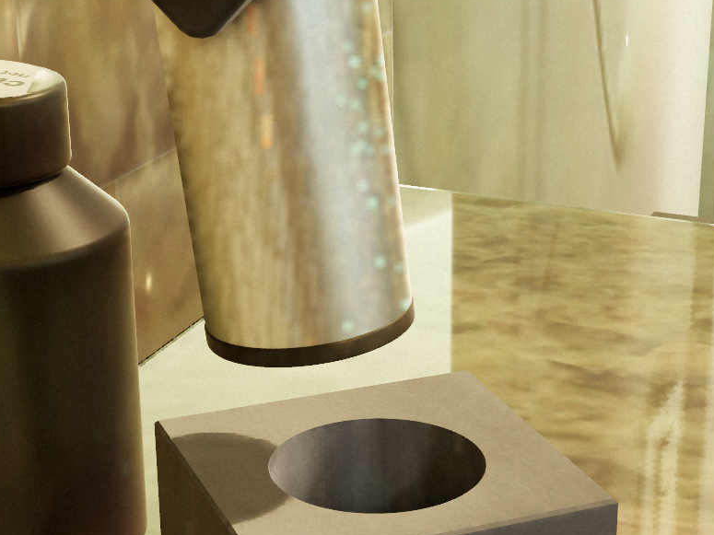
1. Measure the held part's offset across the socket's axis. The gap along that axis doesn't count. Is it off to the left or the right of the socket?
left
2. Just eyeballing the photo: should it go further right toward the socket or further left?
It should go further right.
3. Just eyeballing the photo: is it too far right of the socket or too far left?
It's too far left.
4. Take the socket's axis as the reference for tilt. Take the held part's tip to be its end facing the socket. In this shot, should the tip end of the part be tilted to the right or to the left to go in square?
It should be tilted to the left.
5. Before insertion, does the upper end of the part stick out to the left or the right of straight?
left
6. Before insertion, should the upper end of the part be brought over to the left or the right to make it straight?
right
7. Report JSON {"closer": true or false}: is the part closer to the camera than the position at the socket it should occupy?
{"closer": false}
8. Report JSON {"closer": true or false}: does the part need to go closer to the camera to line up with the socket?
{"closer": true}
